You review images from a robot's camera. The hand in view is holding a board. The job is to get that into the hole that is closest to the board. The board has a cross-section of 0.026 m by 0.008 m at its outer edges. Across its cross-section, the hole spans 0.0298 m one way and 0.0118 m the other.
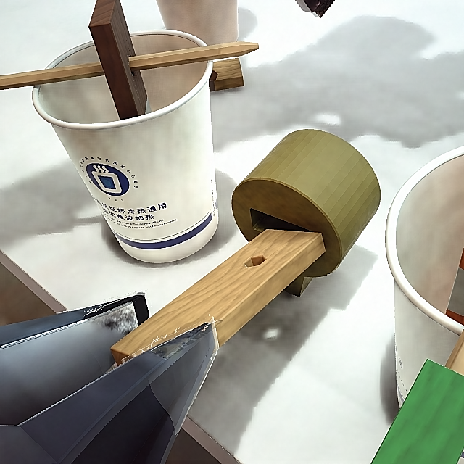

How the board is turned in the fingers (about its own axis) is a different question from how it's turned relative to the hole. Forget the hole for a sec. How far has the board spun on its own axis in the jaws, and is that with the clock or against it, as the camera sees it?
7 degrees against the clock

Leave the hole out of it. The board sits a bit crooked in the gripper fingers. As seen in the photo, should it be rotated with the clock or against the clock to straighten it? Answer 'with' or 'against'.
with

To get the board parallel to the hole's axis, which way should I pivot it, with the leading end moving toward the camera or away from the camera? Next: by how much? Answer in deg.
toward, 10 degrees

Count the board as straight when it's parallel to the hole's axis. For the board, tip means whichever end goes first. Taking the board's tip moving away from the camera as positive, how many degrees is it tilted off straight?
10°

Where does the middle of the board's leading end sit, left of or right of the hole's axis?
right

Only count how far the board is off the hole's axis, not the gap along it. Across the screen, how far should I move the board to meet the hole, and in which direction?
5.7 mm to the left

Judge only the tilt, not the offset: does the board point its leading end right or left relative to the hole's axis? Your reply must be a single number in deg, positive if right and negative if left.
9

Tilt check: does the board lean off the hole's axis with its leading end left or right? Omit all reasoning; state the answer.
right

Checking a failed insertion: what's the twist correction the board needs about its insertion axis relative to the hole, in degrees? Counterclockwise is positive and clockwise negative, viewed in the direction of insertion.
-20°

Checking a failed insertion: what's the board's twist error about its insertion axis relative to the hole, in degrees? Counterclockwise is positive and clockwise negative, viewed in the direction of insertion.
20°

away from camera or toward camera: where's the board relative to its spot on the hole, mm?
toward camera, 2.7 mm

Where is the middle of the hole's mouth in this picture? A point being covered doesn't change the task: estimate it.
[283, 230]

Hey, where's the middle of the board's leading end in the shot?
[295, 239]

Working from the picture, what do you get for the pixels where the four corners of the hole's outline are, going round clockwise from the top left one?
[249, 207], [317, 233], [317, 254], [252, 228]

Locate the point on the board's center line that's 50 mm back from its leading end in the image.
[208, 311]

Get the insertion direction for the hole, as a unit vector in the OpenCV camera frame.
[0.57, -0.64, 0.52]

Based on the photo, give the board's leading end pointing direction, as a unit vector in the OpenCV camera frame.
[0.63, -0.45, 0.63]

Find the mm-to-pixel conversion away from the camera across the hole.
1.5

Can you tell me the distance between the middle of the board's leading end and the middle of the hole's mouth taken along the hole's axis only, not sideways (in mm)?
1.5 mm

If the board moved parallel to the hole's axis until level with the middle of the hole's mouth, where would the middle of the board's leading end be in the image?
[297, 237]
